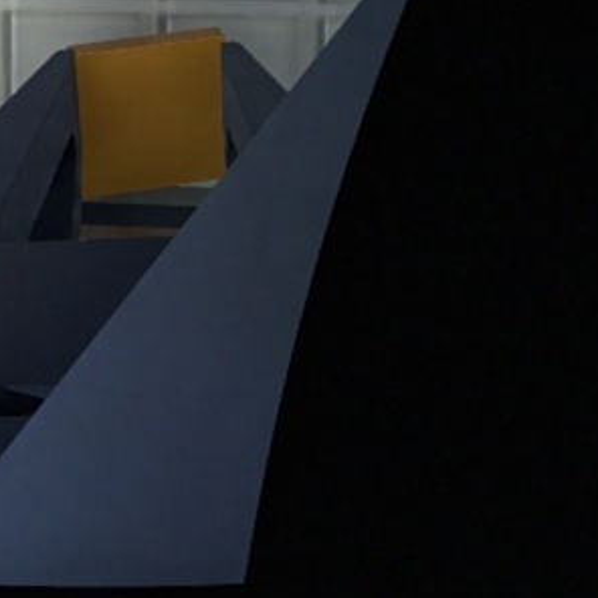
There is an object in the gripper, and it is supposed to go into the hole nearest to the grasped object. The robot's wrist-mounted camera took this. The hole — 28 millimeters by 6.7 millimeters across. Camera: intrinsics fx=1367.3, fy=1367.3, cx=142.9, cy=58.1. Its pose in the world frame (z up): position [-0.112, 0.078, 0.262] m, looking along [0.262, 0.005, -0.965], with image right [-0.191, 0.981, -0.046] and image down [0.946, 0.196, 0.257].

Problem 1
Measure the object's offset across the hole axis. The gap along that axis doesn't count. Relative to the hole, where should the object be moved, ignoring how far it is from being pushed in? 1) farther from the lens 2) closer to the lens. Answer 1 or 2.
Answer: 2
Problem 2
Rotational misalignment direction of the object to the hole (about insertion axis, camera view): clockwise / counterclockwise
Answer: counterclockwise
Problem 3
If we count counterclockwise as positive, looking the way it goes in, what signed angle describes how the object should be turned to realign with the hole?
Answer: -14°
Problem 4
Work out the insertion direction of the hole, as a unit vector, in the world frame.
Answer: [0.96, 0.17, -0.22]
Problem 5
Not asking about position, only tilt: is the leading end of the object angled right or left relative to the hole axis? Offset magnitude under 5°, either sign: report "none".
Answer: none
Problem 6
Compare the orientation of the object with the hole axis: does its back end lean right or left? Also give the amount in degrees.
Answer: Left, 4°
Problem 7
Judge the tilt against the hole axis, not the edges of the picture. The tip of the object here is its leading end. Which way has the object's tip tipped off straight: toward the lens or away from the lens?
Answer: Toward the lens, by 3°.
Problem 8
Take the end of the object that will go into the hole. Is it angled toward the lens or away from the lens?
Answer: Toward the lens
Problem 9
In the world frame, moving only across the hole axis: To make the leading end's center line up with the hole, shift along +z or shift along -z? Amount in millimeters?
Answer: +z, 7 mm
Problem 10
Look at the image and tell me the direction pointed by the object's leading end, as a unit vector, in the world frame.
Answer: [0.96, 0.24, -0.16]
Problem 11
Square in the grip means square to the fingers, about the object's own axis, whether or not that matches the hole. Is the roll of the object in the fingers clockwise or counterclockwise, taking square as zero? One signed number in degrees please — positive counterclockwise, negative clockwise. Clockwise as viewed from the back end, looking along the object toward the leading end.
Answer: 10
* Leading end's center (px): (155, 182)
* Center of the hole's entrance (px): (152, 215)
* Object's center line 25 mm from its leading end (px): (145, 46)
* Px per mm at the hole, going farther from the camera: 3.4
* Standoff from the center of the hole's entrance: 2 mm
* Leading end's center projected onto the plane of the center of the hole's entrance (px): (155, 192)
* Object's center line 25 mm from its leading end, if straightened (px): (156, 50)
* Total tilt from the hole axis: 5°
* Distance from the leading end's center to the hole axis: 7 mm
